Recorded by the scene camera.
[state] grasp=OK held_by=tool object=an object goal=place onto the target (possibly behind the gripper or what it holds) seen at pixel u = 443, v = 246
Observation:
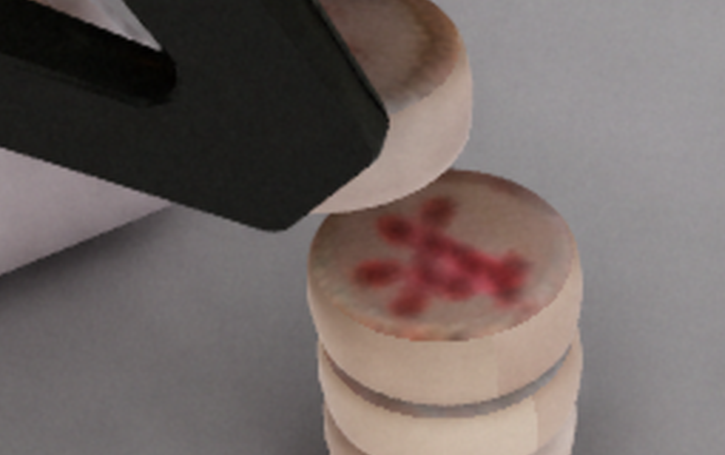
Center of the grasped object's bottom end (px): (327, 134)
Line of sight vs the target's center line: 48 deg
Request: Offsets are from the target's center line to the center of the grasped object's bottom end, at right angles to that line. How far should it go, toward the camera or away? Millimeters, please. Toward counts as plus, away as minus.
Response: +3 mm
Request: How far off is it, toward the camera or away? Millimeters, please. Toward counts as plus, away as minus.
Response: -3 mm
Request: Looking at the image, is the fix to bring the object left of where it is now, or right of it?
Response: The fix is to bring it right.
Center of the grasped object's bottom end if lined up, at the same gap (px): (435, 147)
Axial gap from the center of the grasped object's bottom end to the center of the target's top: 12 mm
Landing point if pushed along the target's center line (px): (342, 235)
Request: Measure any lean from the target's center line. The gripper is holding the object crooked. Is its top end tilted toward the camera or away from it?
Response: away
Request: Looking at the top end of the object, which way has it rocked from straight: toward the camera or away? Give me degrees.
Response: Away from the camera, 3°
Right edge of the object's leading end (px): (471, 125)
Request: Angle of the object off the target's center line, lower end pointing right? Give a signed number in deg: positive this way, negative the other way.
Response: 0
